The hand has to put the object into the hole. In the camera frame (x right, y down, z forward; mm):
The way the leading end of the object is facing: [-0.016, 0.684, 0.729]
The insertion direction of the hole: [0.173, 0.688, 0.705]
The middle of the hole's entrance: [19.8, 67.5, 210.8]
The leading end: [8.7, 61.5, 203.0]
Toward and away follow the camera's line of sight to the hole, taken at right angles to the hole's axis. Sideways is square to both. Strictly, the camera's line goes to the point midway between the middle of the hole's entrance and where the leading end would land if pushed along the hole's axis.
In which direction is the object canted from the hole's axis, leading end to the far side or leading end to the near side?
Far side
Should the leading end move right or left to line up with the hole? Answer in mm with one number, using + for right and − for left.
+9.3
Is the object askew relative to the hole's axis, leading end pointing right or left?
Left
